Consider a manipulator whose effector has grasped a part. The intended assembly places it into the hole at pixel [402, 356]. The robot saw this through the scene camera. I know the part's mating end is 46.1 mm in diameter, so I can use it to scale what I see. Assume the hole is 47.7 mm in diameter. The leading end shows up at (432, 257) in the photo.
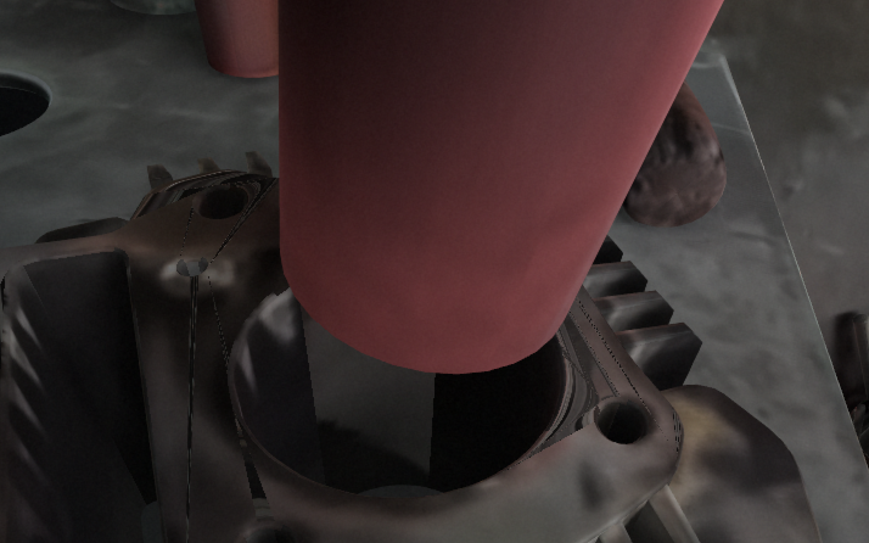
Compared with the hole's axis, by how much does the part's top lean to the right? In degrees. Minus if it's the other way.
8
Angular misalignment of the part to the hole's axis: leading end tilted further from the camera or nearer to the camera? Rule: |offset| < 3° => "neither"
Further
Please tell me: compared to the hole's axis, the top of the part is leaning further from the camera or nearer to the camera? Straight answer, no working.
Nearer
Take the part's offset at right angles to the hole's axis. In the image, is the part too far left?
No
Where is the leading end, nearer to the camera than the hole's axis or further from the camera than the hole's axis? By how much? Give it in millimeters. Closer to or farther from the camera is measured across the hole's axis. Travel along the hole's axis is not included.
Further, 16.5 mm
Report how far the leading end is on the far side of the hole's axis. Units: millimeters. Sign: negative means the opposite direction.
16.5
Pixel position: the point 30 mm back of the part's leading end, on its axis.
(474, 82)
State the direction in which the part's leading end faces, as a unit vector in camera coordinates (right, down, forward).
[-0.24, 0.60, 0.77]
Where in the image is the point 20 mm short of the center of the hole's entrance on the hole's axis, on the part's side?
(403, 247)
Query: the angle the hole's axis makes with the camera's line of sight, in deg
44°
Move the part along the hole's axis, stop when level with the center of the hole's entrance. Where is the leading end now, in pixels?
(430, 285)
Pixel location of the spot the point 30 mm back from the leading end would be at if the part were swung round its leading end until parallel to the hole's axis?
(441, 68)
